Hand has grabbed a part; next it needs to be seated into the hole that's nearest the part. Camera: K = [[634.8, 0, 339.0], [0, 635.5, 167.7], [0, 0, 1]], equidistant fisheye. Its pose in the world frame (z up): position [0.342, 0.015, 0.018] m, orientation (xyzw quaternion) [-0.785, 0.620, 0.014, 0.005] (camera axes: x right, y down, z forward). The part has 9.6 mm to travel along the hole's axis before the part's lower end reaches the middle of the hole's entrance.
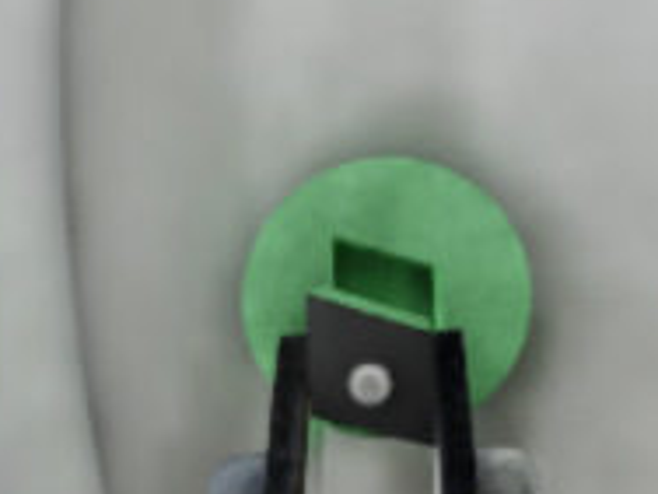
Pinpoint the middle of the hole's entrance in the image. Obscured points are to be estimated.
[388, 305]

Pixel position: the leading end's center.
[378, 352]

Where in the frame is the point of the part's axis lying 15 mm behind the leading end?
[375, 364]

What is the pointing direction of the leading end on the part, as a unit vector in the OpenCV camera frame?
[0.10, 0.12, 0.99]

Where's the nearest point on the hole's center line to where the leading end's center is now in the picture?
[390, 314]

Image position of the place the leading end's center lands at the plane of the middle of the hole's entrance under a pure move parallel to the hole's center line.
[376, 340]

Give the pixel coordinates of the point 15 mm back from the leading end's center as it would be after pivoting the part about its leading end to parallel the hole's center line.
[380, 373]

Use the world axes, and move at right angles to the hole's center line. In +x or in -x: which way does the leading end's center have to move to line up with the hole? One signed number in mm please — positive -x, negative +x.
-9.4

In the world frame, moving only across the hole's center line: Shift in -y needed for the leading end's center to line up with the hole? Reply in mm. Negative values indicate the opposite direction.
0.6

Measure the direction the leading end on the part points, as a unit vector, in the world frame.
[-0.11, -0.10, -0.99]

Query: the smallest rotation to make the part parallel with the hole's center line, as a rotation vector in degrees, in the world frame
[6, -6, 0]

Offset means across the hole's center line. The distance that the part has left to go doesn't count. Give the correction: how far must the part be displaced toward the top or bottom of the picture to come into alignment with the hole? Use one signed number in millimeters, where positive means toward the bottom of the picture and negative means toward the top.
-9.0 mm

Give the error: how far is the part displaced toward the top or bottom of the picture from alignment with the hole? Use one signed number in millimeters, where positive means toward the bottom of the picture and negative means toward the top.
+9.0 mm

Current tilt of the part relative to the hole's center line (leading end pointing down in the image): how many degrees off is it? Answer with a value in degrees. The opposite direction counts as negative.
8

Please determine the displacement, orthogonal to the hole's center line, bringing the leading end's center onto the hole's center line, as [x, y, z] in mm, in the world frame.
[9.4, -0.6, 0.0]

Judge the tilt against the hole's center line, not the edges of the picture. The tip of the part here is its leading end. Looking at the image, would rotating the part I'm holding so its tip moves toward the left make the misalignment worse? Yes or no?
No

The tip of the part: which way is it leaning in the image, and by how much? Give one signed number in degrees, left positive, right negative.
-4°

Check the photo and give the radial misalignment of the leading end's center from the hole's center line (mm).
9.4
